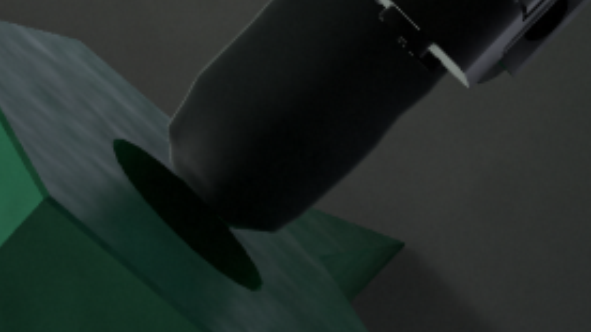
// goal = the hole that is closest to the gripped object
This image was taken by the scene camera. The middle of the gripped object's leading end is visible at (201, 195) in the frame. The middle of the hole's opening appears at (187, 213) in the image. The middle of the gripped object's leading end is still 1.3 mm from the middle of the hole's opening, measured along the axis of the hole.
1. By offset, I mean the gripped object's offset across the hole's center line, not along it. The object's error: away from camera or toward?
Away from the camera.
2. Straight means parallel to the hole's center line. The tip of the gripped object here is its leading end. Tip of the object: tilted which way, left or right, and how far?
1.9° to the left
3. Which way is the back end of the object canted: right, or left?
It's canted right.
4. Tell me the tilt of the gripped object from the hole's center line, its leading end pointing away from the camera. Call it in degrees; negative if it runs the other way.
-6.6
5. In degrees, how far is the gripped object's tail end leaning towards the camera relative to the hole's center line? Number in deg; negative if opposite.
-6.6
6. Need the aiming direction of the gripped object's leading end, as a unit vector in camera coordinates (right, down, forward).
[-0.70, 0.71, 0.08]
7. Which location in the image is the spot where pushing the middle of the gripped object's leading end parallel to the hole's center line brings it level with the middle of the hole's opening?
(194, 203)
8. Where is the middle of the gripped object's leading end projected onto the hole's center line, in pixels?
(194, 205)
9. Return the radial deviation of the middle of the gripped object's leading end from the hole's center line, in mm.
6.2 mm
